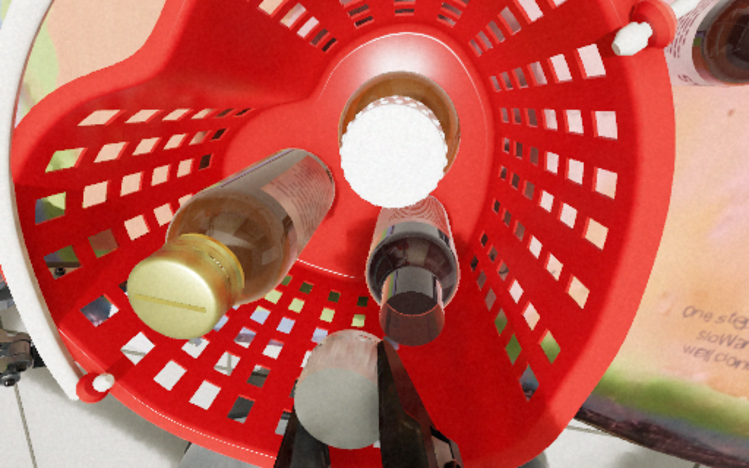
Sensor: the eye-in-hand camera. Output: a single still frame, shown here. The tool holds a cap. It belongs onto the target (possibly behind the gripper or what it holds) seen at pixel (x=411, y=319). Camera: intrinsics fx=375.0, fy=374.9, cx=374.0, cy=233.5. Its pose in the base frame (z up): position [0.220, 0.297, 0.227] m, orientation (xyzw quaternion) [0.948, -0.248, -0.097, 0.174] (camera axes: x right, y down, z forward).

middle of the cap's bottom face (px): (355, 367)
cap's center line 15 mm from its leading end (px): (345, 396)
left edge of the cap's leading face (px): (312, 359)
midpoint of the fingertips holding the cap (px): (346, 361)
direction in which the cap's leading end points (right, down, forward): [0.16, -0.30, 0.94]
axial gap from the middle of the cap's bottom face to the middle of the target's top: 14.2 mm
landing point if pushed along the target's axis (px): (360, 341)
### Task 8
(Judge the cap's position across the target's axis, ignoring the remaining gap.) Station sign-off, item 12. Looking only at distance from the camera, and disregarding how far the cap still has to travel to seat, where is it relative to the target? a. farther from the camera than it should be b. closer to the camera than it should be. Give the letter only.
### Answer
a
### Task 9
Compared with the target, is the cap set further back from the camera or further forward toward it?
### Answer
Further back
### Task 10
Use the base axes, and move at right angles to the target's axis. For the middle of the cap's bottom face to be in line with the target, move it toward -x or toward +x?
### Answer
+x
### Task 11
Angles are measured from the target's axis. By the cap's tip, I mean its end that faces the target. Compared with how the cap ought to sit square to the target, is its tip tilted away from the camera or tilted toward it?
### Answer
Away from the camera
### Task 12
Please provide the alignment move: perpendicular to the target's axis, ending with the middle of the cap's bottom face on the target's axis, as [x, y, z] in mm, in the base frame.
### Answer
[22.9, 0.2, 0.0]
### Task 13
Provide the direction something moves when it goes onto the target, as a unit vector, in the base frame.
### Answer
[0.00, 0.00, -1.00]
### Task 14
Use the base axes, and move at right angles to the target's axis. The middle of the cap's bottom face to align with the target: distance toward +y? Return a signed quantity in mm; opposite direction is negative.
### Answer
0.2
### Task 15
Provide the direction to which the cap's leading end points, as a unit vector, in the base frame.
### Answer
[0.01, -0.10, -0.99]
